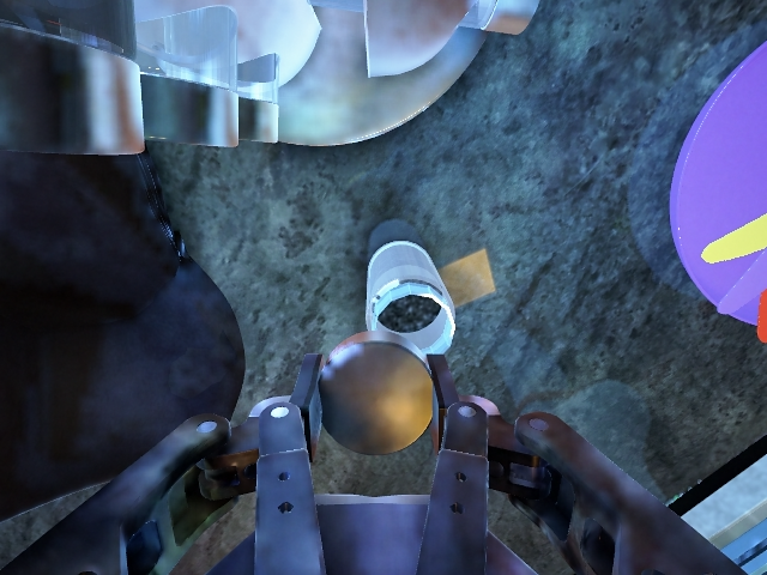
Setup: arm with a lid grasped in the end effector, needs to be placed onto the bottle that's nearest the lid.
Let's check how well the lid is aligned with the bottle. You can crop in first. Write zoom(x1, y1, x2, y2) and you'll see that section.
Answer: zoom(240, 250, 490, 500)
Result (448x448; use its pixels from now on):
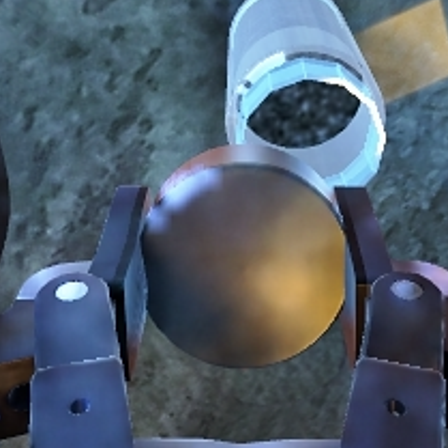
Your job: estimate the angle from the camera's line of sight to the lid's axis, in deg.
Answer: 22 deg
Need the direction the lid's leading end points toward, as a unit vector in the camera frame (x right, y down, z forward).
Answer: [-0.01, -0.15, 0.99]
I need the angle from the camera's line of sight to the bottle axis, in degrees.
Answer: 26 deg
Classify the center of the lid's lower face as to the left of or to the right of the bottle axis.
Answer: left
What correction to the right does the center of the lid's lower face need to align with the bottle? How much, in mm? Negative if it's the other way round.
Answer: 17
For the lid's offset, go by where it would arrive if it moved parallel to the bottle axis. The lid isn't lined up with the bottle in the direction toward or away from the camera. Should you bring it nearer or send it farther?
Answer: Nearer
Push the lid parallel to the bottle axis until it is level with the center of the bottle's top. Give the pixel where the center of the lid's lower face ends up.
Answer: (244, 180)
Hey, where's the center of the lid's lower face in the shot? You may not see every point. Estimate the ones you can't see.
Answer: (245, 239)
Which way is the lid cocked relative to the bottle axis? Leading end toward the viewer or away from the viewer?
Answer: away
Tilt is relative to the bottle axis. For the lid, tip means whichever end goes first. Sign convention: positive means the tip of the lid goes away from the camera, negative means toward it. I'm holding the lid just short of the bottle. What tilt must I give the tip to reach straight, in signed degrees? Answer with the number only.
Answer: -11
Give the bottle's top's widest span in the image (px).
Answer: 148 px
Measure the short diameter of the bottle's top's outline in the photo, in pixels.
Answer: 134 px
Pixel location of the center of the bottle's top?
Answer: (310, 144)
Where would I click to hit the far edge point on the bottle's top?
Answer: (316, 209)
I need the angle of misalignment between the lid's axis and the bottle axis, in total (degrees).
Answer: 11 deg
